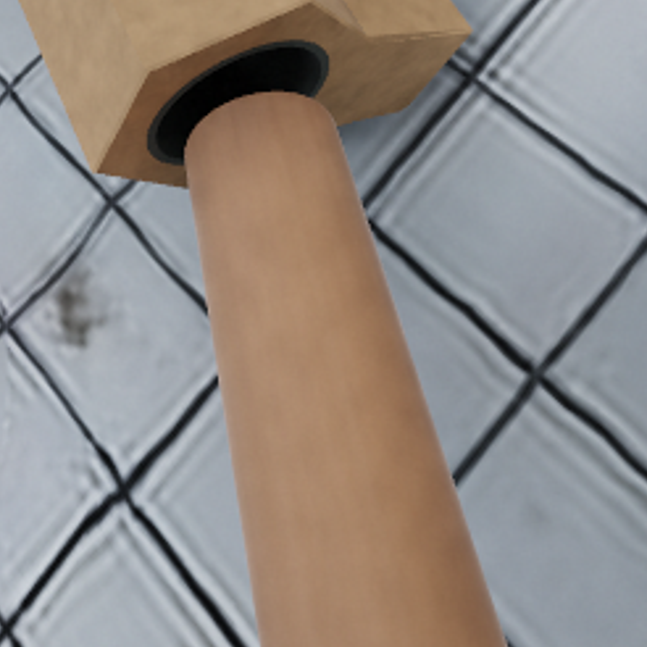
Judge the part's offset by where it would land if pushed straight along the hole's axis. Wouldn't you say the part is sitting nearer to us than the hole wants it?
No
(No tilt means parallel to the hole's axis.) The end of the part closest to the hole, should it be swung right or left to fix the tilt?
It should be swung left.
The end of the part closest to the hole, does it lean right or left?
It leans right.
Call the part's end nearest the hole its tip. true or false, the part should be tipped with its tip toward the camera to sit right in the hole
true
